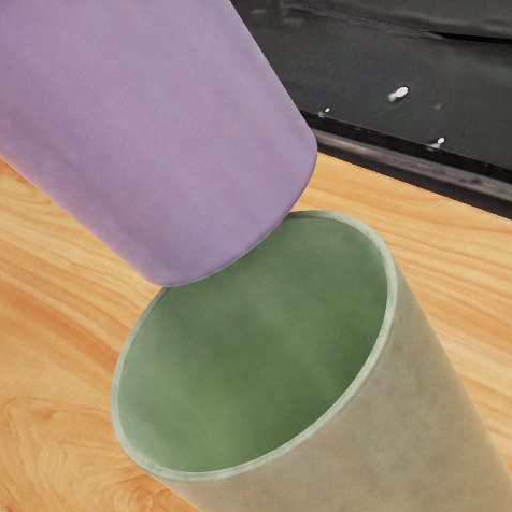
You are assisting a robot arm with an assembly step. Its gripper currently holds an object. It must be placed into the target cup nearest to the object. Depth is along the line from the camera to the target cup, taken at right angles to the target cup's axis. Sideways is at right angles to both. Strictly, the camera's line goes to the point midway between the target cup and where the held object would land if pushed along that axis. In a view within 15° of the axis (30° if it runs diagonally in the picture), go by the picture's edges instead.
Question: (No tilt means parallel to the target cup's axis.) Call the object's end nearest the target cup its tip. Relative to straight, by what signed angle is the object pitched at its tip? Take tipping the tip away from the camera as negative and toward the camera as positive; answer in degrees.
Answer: +10°

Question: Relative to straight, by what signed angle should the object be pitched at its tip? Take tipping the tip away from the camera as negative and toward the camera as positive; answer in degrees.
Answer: -10°

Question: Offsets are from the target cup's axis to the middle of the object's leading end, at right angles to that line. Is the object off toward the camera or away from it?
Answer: away

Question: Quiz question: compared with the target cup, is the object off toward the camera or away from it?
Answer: Away from it

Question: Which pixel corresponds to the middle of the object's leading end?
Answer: [230, 208]

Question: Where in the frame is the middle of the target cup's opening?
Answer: [248, 337]

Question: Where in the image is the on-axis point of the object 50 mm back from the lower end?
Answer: [115, 75]

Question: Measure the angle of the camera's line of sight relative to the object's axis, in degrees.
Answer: 66°

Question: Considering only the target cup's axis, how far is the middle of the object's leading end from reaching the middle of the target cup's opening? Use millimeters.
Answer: 12.6 mm

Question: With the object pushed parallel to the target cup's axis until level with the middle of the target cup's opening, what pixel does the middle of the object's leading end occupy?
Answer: [254, 236]

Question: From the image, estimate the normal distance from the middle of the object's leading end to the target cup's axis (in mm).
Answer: 37.6 mm
